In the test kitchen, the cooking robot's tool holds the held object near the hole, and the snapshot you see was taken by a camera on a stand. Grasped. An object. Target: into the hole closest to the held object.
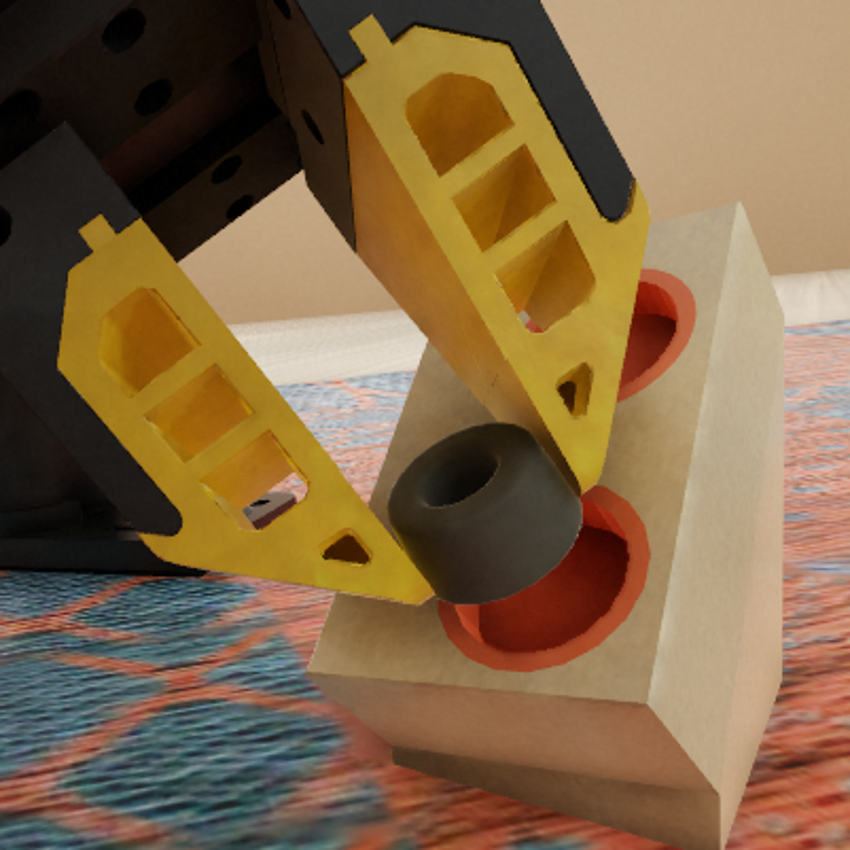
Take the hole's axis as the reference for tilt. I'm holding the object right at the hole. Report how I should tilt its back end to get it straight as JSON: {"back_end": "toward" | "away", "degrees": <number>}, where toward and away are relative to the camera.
{"back_end": "toward", "degrees": 11}
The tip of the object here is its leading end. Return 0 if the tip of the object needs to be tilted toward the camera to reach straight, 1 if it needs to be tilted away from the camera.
1
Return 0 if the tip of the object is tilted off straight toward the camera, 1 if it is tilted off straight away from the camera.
0
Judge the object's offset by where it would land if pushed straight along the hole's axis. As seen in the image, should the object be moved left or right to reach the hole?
Right
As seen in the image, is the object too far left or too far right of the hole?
Too far left
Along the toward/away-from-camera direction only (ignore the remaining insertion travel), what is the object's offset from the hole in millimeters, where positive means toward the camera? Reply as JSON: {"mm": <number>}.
{"mm": -2.4}
